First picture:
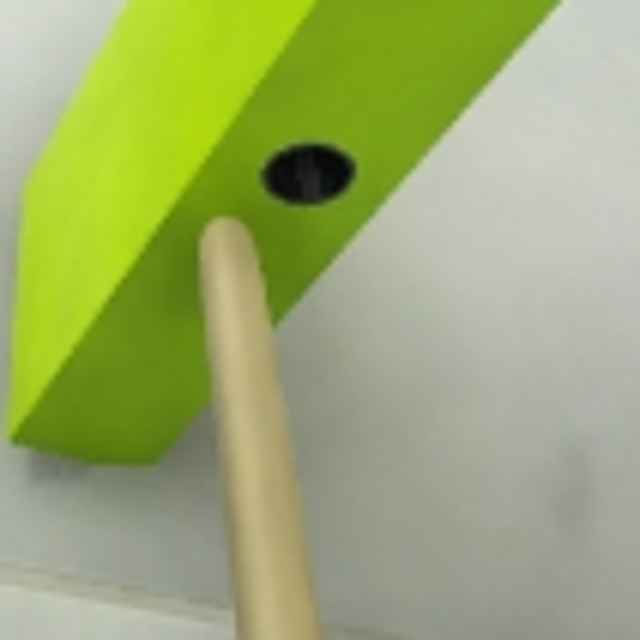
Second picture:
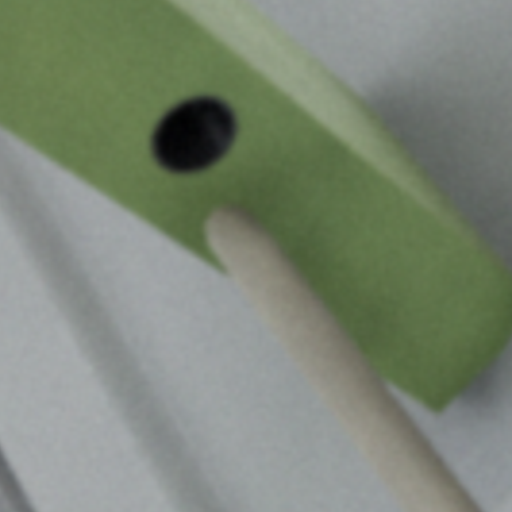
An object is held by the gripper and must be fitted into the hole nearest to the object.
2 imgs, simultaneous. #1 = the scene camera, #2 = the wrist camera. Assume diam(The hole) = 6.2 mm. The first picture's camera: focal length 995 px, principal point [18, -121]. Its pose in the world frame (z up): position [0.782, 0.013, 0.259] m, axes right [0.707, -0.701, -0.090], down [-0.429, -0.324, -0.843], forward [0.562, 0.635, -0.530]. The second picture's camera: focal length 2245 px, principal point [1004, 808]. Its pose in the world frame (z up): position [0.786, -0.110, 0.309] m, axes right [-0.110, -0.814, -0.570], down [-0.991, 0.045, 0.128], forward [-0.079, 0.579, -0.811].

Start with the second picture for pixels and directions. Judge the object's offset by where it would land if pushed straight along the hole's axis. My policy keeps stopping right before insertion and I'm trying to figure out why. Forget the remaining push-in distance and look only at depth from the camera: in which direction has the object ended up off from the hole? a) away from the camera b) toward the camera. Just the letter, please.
a

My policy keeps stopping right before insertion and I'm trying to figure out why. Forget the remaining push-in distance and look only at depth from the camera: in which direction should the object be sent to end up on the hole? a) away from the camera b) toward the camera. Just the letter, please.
b
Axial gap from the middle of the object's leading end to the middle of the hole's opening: 2 mm
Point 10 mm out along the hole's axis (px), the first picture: [335, 289]

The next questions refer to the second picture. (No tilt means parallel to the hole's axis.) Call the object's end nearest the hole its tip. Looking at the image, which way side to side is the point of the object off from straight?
Right

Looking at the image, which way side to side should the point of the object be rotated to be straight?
Left
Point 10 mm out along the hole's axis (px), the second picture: [261, 216]
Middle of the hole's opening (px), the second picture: [194, 135]
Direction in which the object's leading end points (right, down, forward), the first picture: [0.07, -0.50, 0.86]

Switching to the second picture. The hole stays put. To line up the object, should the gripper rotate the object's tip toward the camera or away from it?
Rotate the tip 2° toward the camera.

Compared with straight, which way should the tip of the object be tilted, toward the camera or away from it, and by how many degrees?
Toward the camera, 2°
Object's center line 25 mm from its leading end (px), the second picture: [379, 426]
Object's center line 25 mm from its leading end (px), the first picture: [272, 582]
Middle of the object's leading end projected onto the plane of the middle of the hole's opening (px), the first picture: [222, 215]
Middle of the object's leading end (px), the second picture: [225, 220]
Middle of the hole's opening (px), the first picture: [308, 174]
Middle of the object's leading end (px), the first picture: [225, 231]
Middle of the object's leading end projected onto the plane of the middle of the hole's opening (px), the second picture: [215, 209]
